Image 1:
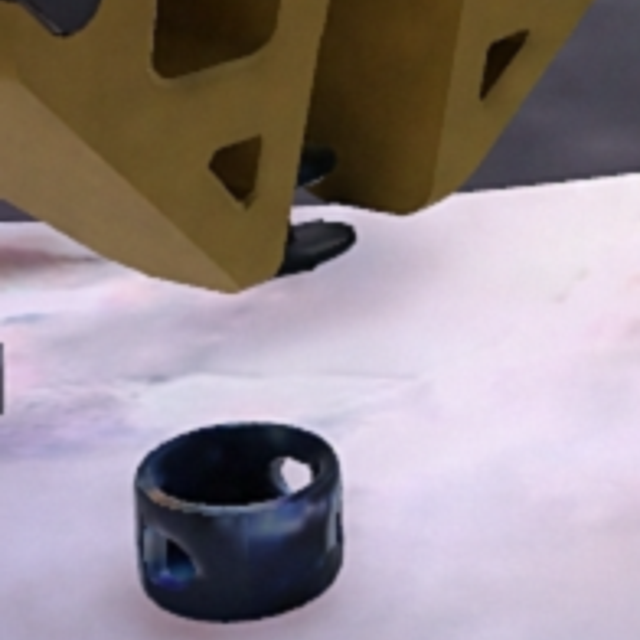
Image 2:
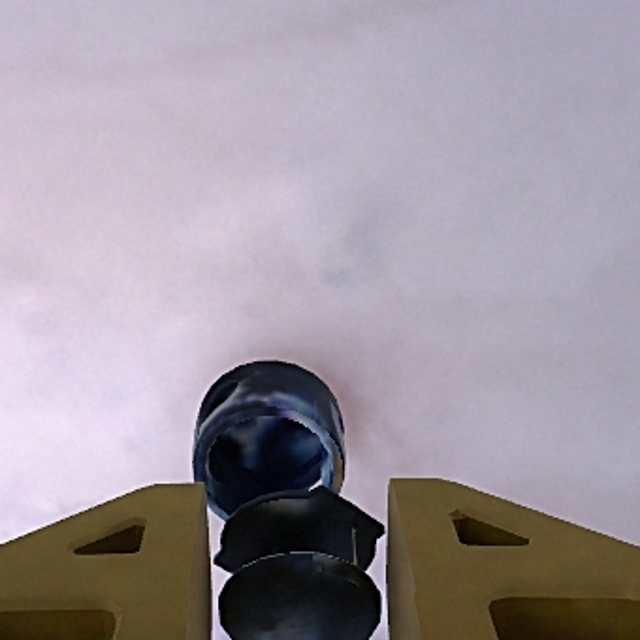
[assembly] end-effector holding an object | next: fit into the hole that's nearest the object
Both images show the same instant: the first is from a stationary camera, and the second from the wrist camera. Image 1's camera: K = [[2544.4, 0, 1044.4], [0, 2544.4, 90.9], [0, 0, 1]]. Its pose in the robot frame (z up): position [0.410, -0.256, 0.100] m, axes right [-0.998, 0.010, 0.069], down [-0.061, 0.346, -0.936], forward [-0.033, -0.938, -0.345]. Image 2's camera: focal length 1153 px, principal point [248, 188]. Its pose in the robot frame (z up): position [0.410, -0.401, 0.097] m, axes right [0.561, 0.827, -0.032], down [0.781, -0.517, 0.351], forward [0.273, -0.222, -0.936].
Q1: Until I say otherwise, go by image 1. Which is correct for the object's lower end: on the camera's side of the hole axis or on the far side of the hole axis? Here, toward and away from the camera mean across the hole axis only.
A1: Camera's side
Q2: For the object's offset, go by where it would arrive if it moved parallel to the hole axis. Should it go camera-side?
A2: No.
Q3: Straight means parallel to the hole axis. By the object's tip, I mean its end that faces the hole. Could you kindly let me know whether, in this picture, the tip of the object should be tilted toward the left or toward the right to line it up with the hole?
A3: The tip should be tilted toward the left.
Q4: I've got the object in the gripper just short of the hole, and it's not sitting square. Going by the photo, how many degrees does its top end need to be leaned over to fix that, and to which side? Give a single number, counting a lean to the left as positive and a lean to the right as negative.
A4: -10°
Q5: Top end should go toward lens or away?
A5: toward
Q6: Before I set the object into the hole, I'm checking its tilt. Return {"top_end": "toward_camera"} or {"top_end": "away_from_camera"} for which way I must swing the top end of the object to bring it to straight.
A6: {"top_end": "toward_camera"}
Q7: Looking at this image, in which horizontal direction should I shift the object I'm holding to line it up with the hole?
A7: To the left.
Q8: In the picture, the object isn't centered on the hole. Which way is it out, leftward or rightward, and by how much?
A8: Rightward, 3.2 mm
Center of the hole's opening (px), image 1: [237, 465]
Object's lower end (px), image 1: [271, 260]
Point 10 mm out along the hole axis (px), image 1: [232, 355]
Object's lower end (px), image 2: [297, 538]
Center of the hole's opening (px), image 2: [268, 472]
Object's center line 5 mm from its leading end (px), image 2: [299, 590]
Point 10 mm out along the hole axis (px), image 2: [266, 532]
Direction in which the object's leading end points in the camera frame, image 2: [0.01, -0.59, 0.81]
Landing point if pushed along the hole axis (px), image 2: [296, 403]
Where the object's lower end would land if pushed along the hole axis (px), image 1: [280, 511]
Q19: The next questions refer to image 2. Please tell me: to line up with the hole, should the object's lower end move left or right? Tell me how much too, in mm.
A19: Left, 2.8 mm
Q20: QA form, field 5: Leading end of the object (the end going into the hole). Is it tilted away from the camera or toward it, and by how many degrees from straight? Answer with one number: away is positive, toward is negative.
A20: -15°
